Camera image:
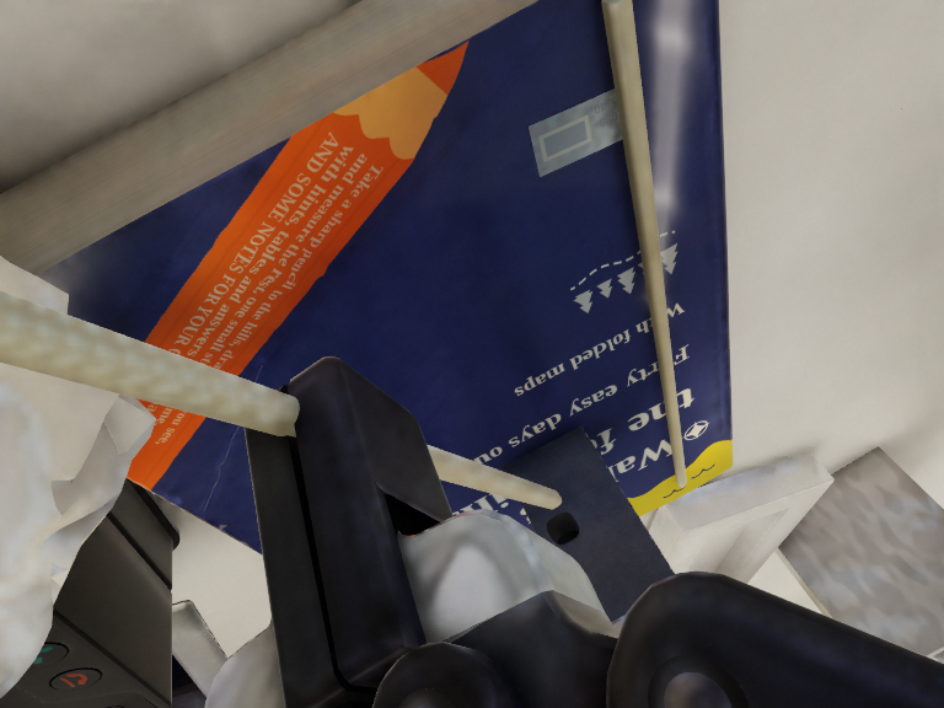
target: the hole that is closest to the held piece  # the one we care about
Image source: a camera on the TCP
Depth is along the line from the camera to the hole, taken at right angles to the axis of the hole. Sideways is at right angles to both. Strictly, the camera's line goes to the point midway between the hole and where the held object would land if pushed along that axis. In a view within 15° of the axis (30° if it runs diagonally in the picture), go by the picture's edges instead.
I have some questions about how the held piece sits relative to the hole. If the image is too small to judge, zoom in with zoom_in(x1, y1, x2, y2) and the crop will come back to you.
zoom_in(490, 450, 620, 580)
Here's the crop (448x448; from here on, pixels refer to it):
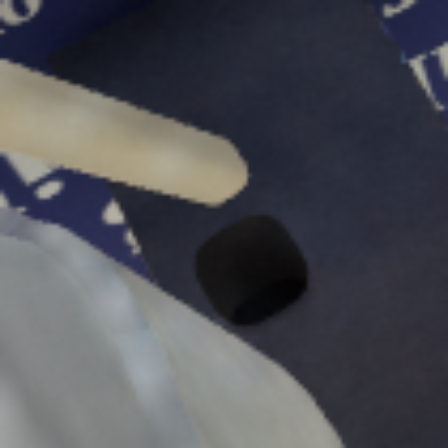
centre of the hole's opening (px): (251, 269)
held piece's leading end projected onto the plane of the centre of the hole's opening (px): (261, 256)
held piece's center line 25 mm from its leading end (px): (139, 147)
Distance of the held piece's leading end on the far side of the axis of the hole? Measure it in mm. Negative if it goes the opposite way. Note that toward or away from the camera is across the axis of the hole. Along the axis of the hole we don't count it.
0.6
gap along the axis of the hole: 20.2 mm
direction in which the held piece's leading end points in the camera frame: [0.36, 0.29, 0.89]
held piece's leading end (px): (216, 171)
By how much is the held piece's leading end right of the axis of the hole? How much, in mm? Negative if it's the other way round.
1.5
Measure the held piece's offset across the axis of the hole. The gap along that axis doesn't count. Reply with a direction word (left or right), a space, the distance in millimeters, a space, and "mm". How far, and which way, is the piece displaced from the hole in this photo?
right 1.5 mm
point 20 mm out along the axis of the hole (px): (205, 185)
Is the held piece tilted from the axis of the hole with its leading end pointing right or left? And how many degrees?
10 deg right
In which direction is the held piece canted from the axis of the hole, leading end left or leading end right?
right
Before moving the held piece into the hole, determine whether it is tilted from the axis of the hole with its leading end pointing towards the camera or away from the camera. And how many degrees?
16 deg away
